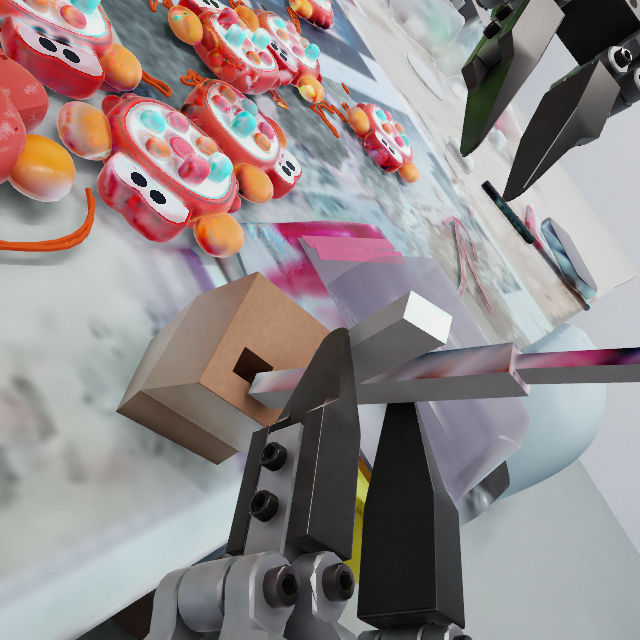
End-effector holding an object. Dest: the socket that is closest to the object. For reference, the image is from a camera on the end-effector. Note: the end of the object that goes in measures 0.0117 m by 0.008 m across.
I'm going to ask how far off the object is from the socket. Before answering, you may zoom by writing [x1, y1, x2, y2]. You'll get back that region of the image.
[170, 320, 340, 490]
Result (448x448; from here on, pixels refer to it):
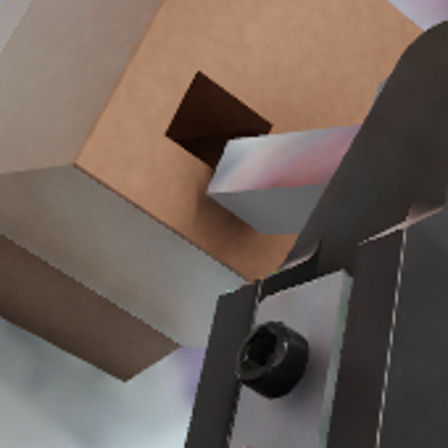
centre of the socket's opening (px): (220, 129)
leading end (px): (245, 187)
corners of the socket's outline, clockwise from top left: (197, 69), (273, 125), (242, 189), (163, 134)
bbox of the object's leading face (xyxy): [205, 140, 283, 235]
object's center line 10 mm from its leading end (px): (297, 184)
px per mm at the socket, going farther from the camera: 6.4
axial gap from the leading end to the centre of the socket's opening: 2.8 mm
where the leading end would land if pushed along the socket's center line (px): (234, 188)
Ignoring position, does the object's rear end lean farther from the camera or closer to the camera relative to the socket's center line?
farther
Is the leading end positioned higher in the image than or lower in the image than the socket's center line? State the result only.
lower
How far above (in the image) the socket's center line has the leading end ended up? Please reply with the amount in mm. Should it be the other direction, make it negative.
-8.0
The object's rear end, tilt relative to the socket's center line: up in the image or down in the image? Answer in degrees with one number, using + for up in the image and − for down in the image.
-1.1
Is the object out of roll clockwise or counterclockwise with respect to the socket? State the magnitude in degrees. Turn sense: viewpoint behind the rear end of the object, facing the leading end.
counterclockwise, 1.1°
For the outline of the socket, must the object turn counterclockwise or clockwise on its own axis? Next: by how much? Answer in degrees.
clockwise, 1.1°
